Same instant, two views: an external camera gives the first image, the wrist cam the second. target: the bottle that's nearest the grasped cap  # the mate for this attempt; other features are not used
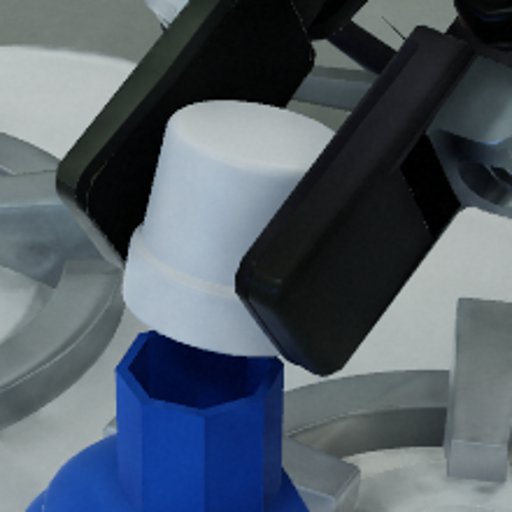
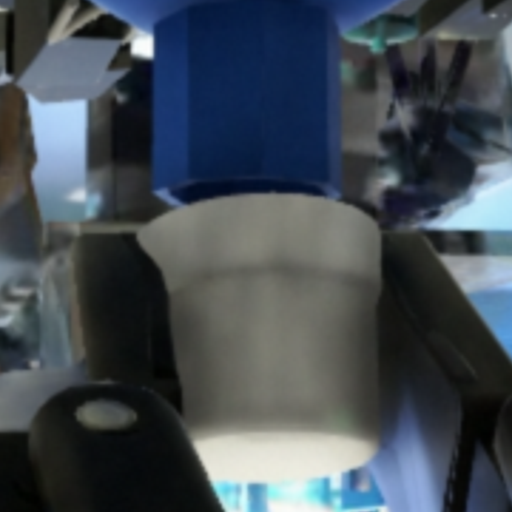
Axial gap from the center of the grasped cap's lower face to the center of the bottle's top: 5.9 mm
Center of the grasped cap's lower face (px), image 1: (226, 309)

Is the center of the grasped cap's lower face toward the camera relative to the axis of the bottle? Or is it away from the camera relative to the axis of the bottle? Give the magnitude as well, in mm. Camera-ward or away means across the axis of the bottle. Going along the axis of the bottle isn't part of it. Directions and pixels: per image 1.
Away, 3.6 mm

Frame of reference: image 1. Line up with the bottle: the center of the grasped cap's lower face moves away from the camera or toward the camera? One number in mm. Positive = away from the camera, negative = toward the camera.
-3.6

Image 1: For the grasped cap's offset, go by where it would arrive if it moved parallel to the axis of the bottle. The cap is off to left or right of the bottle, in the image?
Right

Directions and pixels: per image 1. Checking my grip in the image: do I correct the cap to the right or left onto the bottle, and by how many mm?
Left, 3.1 mm

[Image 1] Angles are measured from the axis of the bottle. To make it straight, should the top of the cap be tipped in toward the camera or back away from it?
It should be tipped 9.3 degrees in toward the camera.

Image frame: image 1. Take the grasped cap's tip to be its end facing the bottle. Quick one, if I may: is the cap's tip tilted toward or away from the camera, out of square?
Toward
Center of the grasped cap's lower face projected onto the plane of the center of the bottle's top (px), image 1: (226, 349)
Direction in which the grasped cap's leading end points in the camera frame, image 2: [0.01, -0.91, 0.40]
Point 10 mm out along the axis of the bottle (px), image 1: (199, 297)
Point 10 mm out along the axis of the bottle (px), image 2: (247, 287)
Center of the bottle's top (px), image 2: (247, 194)
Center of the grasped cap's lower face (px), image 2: (254, 241)
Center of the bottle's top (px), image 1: (200, 366)
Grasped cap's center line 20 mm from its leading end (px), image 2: (267, 429)
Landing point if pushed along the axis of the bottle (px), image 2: (254, 185)

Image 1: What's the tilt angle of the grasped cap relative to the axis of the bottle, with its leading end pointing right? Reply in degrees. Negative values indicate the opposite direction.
-9.6

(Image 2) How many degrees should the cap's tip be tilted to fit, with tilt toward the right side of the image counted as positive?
3.1°
